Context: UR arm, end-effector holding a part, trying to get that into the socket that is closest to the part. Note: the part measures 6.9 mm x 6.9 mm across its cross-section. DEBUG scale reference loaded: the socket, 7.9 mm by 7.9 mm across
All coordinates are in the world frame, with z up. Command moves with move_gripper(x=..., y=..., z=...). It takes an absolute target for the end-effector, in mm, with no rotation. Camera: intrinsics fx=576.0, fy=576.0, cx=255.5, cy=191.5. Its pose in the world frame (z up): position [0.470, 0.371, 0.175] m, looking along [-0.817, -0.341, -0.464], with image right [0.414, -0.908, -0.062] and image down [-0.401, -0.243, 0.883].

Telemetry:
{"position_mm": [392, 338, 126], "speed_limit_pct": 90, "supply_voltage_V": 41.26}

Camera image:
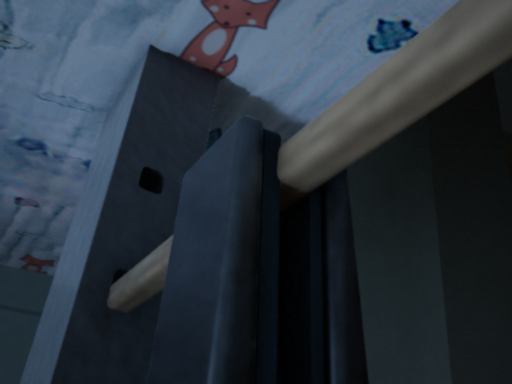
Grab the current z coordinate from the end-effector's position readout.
126 mm

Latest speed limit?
90%
